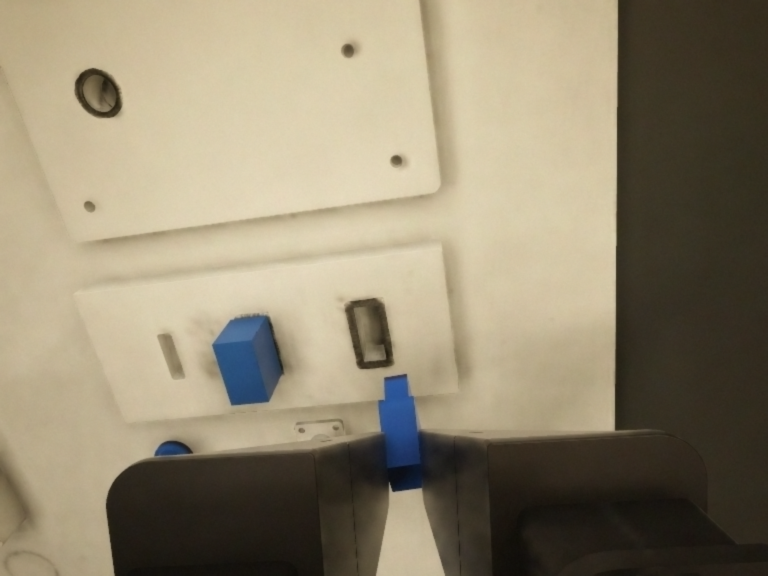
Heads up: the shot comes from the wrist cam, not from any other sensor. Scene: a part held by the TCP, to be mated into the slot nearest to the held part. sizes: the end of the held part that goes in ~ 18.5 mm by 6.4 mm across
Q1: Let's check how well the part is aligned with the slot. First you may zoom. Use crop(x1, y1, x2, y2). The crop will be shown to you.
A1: crop(230, 230, 540, 540)
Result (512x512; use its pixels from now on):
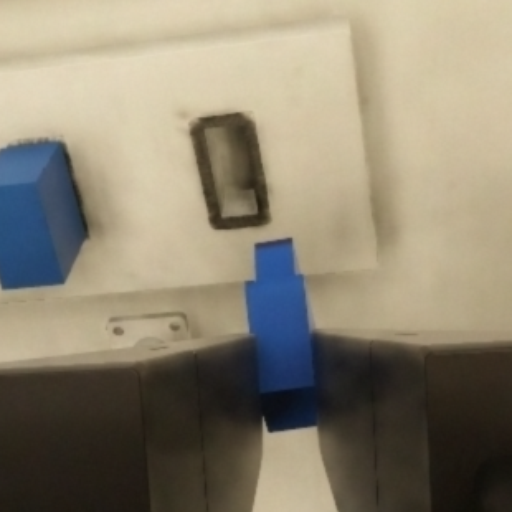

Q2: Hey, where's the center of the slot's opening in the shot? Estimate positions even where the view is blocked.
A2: [231, 173]

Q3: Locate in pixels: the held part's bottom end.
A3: [283, 278]

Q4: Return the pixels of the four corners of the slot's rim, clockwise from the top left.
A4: [202, 128], [242, 124], [259, 215], [220, 219]

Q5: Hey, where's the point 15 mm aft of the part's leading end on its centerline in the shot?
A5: [287, 347]

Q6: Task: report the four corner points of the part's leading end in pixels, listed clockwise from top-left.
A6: [254, 243], [292, 237], [309, 310], [274, 316]

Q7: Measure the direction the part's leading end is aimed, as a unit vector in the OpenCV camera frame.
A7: [-0.02, -0.57, 0.82]

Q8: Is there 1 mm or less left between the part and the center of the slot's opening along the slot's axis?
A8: No

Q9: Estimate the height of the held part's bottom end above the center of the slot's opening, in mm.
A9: 17

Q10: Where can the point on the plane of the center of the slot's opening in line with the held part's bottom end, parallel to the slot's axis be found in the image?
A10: [286, 226]

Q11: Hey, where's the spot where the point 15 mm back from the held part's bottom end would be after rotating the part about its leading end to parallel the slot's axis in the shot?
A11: [278, 333]

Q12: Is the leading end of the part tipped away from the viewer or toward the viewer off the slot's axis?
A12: Toward

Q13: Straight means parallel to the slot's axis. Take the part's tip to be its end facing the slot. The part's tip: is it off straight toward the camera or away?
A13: Toward, by 10.9°.

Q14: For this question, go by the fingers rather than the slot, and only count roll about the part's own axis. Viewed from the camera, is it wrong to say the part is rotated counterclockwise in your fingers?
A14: No

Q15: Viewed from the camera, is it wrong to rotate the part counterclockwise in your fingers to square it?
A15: Yes

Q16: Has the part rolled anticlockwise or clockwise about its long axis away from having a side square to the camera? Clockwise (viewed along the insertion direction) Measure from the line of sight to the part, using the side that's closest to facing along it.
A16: Anticlockwise

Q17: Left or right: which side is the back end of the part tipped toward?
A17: Right

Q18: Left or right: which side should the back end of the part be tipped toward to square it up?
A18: Left

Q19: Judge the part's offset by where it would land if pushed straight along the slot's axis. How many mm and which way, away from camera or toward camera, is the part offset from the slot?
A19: 10 mm away from the camera.

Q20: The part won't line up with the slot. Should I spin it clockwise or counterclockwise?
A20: Spin it 2.0° clockwise.

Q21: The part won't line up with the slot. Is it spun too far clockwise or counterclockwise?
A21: It's spun 2.0° too far counterclockwise.
